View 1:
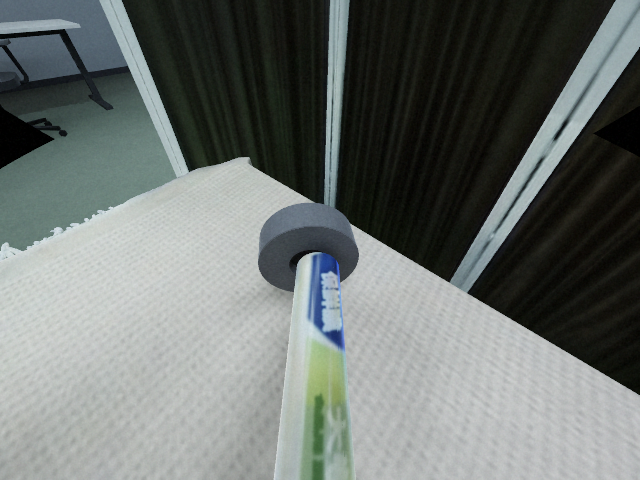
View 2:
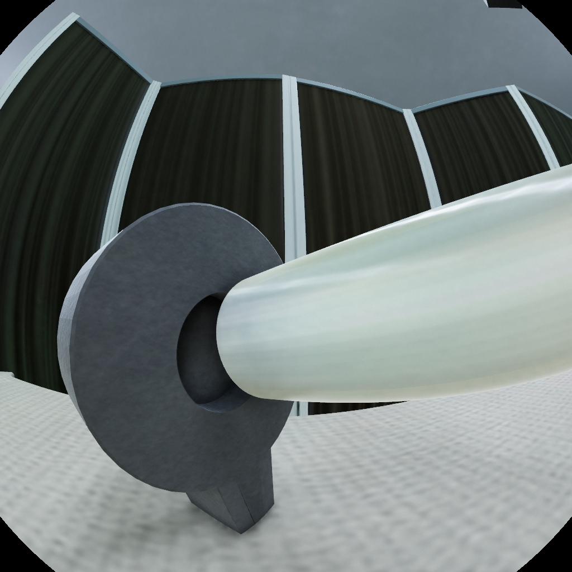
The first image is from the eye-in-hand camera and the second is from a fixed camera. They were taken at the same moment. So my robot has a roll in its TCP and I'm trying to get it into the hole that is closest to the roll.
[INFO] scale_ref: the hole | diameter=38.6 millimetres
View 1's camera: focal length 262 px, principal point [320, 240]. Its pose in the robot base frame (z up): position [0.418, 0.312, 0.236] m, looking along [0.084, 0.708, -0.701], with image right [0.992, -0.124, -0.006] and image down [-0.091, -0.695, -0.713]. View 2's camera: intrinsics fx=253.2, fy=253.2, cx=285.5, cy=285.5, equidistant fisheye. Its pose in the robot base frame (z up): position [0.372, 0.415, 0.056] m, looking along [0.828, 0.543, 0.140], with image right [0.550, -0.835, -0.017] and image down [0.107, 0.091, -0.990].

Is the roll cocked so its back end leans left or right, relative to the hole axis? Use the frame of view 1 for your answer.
Left

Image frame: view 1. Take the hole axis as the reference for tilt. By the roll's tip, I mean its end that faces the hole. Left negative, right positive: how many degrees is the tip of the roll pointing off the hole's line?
7°

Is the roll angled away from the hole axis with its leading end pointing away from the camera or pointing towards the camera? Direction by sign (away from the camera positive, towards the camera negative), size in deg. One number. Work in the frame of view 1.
8

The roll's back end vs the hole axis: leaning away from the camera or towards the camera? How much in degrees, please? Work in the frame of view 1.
Towards, 8°

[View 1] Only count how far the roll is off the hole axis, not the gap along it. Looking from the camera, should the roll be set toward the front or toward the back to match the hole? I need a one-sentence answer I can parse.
It should be set toward the back.

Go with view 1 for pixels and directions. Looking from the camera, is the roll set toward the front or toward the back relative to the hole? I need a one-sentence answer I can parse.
It is set toward the front.

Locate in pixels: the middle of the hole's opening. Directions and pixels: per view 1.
[309, 264]

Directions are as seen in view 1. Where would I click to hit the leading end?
[317, 267]

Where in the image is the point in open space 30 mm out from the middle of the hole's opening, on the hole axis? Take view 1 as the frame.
[312, 290]

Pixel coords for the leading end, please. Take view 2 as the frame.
[264, 337]

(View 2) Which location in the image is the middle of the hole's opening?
[228, 353]

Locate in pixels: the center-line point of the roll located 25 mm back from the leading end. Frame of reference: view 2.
[333, 326]

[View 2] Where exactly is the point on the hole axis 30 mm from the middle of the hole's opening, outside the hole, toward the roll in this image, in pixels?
[314, 360]

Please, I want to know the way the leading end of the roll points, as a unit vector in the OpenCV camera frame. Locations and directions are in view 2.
[-0.75, 0.24, 0.62]

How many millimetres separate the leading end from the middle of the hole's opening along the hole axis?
9.1 mm

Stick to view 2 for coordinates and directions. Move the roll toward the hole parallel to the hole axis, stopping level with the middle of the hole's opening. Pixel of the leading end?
[243, 336]

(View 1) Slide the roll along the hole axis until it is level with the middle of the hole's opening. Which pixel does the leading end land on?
[316, 259]

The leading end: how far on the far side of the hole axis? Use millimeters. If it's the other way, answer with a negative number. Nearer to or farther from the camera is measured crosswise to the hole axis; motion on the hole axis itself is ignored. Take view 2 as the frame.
6.2
